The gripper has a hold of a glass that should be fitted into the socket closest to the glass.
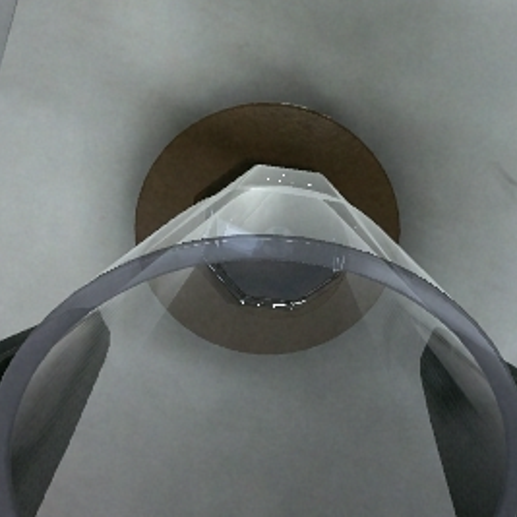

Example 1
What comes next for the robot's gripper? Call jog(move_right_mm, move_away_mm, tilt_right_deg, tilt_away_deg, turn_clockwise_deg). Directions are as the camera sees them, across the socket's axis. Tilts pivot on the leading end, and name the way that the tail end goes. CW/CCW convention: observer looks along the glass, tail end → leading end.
jog(-3.3, 0.8, 0, -2, 0)

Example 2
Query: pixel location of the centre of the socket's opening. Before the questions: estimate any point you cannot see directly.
(268, 237)

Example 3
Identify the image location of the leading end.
(278, 240)

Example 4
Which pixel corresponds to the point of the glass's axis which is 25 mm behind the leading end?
(275, 281)

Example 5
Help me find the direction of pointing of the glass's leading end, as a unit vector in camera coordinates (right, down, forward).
[-0.02, -0.22, 0.98]

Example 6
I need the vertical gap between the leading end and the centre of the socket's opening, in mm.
3.3

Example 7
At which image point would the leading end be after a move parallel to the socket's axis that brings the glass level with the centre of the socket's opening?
(278, 236)

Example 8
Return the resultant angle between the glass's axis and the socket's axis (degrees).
2
